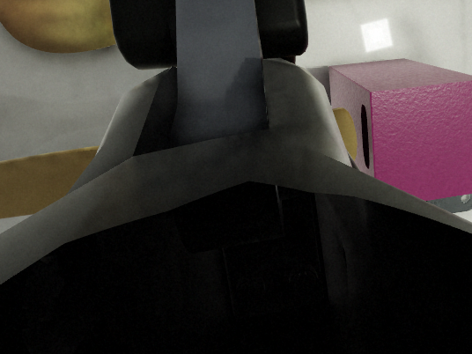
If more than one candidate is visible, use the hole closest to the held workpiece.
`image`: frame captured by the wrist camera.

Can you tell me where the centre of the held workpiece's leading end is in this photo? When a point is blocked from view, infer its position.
[355, 136]
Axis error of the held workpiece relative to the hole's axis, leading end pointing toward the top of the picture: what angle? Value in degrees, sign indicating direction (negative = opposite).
+1
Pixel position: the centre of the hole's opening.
[365, 136]
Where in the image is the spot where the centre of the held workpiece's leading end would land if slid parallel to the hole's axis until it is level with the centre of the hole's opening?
[367, 134]
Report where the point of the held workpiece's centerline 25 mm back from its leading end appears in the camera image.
[294, 145]
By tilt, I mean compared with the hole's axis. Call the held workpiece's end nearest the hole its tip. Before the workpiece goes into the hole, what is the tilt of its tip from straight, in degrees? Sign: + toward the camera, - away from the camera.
+2°
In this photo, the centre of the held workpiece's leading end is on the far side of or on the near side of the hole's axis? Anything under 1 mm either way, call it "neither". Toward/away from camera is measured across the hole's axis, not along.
near side
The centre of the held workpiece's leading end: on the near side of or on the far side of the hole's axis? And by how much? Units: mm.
3.3 mm to the near side
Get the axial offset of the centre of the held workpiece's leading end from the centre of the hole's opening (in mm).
5.0
